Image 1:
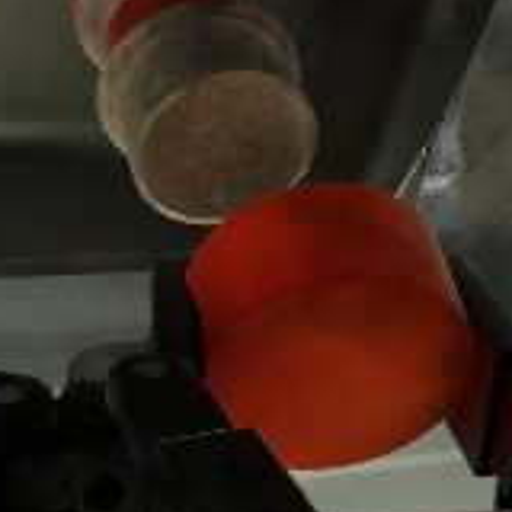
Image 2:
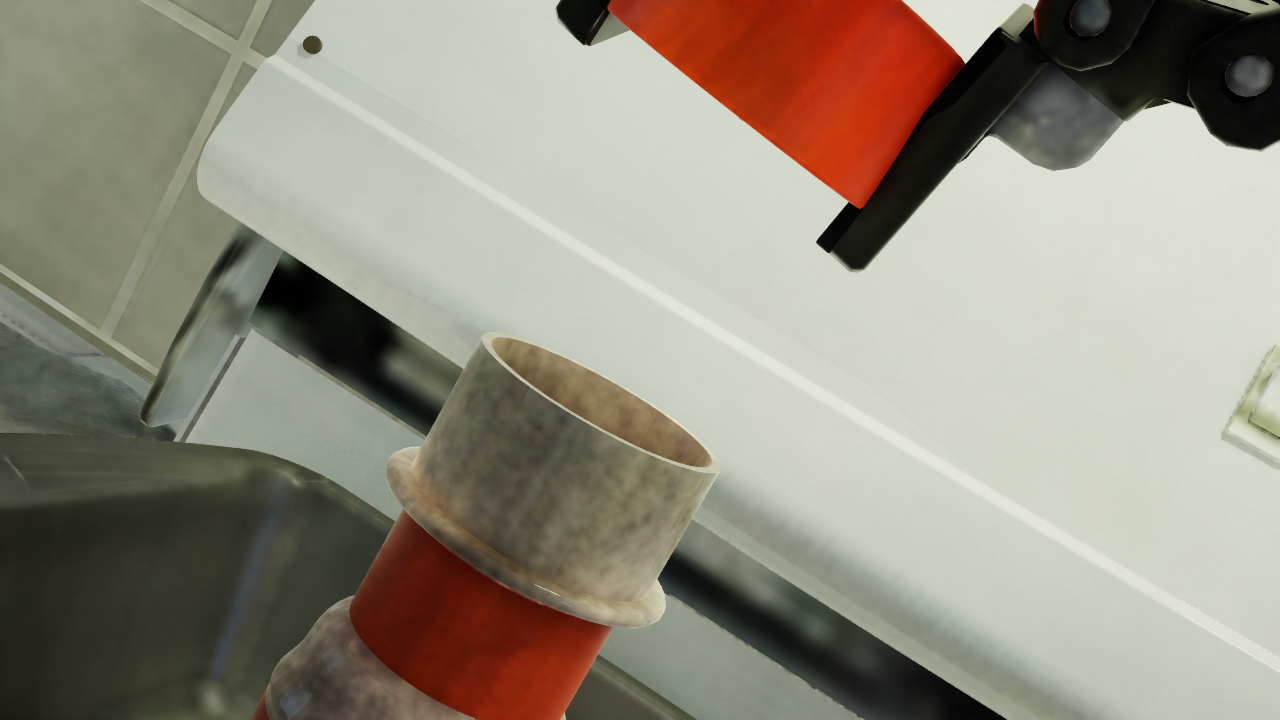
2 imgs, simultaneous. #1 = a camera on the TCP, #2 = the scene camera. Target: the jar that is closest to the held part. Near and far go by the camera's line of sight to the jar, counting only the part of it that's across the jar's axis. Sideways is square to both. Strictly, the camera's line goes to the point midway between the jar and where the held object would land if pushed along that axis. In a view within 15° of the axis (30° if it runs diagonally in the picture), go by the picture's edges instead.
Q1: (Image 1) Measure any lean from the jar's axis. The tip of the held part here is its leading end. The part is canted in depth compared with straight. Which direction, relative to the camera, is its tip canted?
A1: Away from the camera
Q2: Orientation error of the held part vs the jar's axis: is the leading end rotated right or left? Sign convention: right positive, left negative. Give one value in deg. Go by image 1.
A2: +8
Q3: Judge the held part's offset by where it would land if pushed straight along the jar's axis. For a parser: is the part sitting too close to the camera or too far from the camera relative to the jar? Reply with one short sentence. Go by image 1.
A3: It is too close to the camera.
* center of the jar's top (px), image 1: [227, 152]
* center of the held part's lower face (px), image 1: [313, 285]
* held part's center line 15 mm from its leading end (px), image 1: [329, 352]
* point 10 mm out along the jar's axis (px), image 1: [241, 183]
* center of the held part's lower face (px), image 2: [735, 110]
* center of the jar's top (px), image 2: [603, 399]
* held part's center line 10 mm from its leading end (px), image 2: [782, 49]
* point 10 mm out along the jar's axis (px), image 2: [637, 337]
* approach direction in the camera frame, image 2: [-0.48, 0.86, 0.16]
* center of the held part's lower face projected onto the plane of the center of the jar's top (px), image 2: [580, 394]
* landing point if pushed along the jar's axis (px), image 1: [241, 130]
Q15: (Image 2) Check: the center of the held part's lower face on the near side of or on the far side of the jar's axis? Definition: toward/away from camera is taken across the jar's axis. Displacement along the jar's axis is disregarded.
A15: near side
